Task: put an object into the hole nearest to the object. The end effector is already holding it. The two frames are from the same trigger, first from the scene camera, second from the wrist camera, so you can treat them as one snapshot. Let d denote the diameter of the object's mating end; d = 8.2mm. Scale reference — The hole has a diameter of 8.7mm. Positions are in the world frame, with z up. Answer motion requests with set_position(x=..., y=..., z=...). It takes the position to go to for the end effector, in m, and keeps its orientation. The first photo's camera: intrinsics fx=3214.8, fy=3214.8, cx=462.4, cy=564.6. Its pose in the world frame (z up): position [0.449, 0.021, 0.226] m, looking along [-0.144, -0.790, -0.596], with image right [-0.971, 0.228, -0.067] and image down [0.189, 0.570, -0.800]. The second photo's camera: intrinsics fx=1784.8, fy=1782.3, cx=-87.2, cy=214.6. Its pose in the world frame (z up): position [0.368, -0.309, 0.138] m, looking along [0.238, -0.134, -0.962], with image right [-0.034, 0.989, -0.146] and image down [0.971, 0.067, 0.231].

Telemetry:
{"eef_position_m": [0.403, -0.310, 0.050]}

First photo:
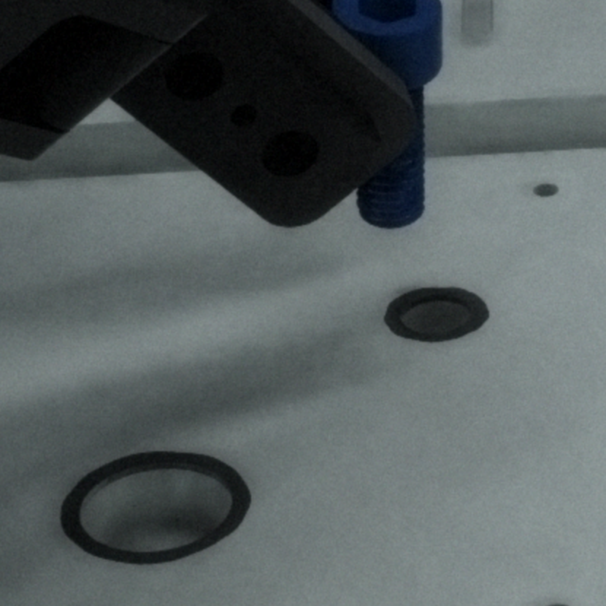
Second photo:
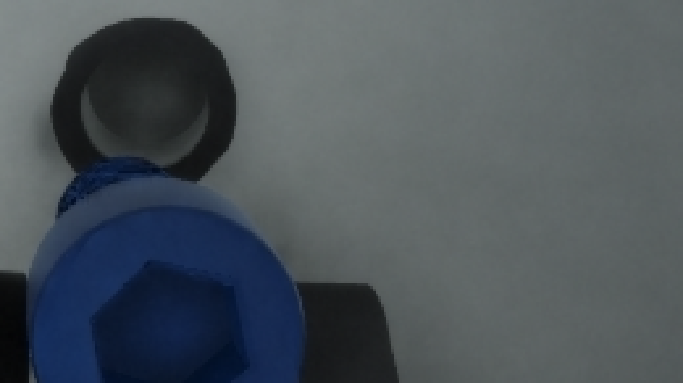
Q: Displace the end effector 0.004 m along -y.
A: set_position(x=0.403, y=-0.314, z=0.050)

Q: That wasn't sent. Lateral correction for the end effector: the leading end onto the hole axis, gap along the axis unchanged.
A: set_position(x=0.399, y=-0.309, z=0.050)
